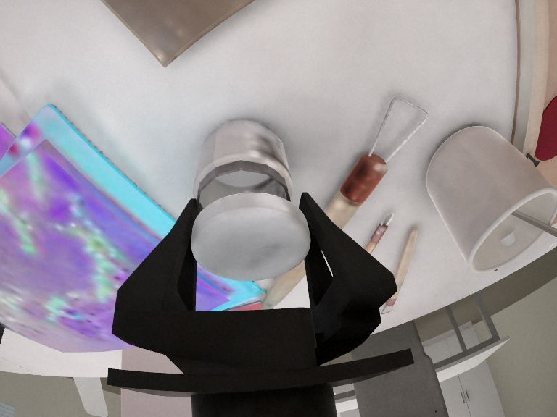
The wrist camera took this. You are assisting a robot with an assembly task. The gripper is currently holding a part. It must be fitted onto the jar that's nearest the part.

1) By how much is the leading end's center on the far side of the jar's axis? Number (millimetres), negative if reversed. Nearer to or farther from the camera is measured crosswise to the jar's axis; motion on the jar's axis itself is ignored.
2.3

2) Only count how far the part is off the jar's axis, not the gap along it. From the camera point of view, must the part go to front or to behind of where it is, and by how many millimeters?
To front, 2.3 mm

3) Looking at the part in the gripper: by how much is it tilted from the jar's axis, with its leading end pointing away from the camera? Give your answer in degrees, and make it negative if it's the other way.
-1

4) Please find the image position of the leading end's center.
(250, 235)

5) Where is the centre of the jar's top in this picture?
(243, 207)

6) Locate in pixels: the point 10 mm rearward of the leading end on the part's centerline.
(251, 250)

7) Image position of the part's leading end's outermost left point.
(193, 237)

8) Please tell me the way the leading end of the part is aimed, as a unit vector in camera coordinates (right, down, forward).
[-0.11, -0.71, 0.69]

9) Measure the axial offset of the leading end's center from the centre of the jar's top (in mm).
19.1 mm

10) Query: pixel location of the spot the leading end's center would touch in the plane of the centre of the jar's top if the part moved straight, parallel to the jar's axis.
(249, 209)

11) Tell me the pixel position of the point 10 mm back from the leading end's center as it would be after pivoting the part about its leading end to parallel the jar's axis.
(251, 250)
